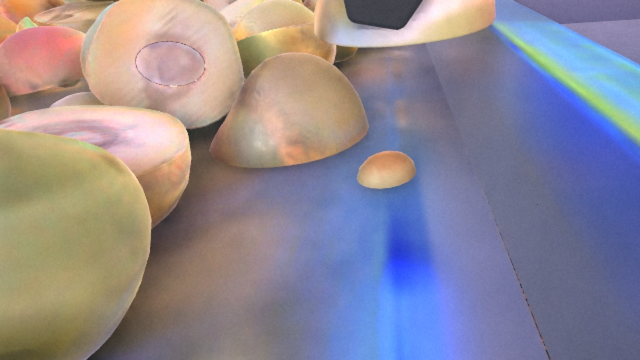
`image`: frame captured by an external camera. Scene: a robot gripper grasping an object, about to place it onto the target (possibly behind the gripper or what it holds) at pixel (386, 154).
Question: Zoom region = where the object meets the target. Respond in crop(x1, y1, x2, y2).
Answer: crop(250, 0, 560, 310)
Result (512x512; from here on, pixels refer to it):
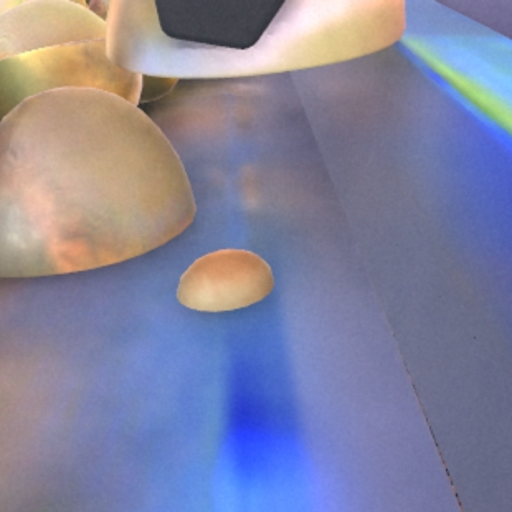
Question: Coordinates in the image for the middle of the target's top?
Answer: (226, 255)
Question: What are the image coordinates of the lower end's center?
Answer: (246, 39)
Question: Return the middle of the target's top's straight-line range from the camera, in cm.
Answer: 14.4 cm
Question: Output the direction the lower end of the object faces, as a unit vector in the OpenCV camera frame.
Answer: [0.12, 0.83, 0.54]
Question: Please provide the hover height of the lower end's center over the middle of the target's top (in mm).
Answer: 44.9 mm
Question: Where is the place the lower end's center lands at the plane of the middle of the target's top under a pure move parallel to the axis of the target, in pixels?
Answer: (241, 243)
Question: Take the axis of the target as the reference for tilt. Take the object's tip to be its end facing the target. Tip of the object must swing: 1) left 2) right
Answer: 1
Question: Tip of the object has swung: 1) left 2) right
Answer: 2
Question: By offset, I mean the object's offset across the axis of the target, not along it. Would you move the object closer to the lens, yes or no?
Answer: Yes
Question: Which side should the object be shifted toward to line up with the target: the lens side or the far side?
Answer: the lens side
